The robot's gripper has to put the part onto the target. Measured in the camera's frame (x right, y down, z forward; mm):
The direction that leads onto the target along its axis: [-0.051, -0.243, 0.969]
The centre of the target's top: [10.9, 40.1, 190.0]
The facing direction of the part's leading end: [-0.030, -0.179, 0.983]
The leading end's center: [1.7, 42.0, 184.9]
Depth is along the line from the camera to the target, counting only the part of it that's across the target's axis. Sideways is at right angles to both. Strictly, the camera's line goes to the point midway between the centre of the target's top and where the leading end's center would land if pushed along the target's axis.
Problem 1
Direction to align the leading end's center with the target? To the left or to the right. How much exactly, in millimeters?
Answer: 9.4 mm right
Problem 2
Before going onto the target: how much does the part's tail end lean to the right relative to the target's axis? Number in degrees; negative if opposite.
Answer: -0.5
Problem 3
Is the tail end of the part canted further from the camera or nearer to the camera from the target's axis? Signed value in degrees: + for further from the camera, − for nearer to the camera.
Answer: -3.9
